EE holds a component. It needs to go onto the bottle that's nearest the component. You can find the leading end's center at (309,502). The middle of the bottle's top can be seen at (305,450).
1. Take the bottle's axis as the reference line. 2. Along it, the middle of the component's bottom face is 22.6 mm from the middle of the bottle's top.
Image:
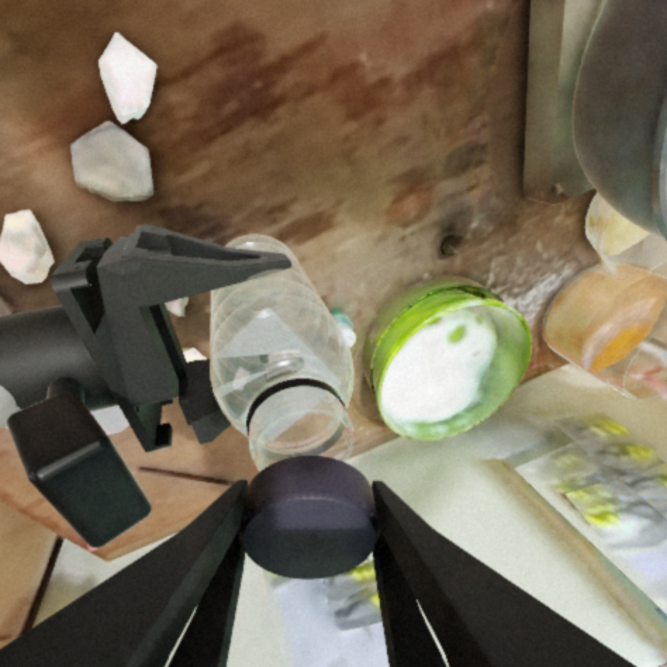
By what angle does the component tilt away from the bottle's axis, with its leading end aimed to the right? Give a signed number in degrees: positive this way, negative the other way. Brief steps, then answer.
Leading end at (309,502)
10 mm back along its center line: (309,530)
If it were straight, that would be at (317,530)
The difference has a component of 6.9 px to the left
At about 3.58 px/mm, that's 6.9 / 3.58 = 1.9 mm
Its tail end leans asin(1.9 / 10) = 11° that way, so its leading end points to the right
Final answer: +11
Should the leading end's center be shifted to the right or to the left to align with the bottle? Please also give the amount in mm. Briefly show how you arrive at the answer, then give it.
Leading end at (309,502), bottle at (305,450)
Gap along the axis ≈ 22.6 mm
Pushed straight on, it lands at (296,450)
Its miss has a component of 8.2 px to the left
Scale that way ≈ 2.85 px/mm
Offset = 8.2 / 2.85 = 2.9 mm
Final answer: 2.9 mm right
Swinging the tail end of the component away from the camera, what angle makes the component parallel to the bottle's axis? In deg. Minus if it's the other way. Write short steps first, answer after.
If it were straight, the component would be seen about 54° from end-on
It's seen about 50° from end-on
Its tail end leans 54 - 50 = 4° nearer to the camera, so its leading end points further from the camera
Final answer: +4
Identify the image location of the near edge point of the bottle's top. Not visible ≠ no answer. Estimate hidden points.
(295,411)
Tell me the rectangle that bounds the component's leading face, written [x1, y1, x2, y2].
[245, 455, 373, 540]
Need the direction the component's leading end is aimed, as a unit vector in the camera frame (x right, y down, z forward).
[-0.03, -0.57, 0.82]
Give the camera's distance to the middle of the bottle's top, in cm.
13.0 cm
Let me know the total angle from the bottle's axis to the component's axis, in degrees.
12
